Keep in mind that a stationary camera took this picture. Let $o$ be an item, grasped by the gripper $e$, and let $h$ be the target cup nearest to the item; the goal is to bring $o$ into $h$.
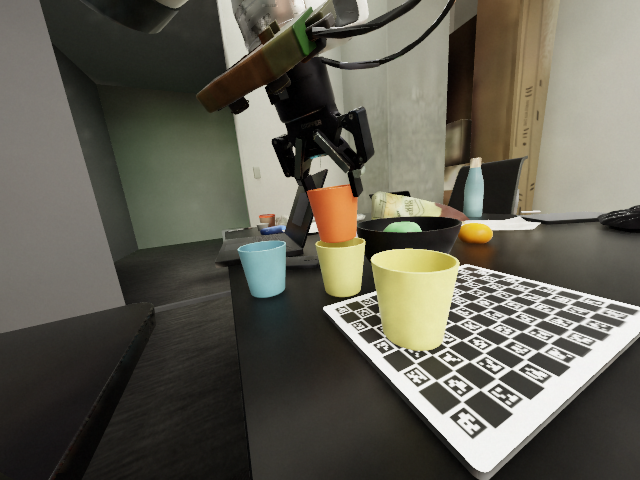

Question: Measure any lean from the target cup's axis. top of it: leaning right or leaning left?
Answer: left

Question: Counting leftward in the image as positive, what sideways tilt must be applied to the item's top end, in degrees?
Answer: -3°

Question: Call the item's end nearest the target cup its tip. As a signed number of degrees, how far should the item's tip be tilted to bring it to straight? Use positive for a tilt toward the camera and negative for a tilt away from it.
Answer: +4°

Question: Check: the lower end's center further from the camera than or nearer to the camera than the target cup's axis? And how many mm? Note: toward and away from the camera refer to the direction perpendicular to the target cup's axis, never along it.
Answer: Unclear from this view: somewhere between 2.0 mm further and 33.0 mm further. I'd look again from closer, or from another side.
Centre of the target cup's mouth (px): (340, 241)
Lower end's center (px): (338, 237)
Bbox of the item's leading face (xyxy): [320, 233, 356, 243]
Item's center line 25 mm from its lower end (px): (336, 222)
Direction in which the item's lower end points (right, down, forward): [0.14, 0.95, 0.26]
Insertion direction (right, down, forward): [0.08, 0.98, 0.20]
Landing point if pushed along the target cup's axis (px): (338, 240)
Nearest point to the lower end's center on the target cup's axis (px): (339, 239)
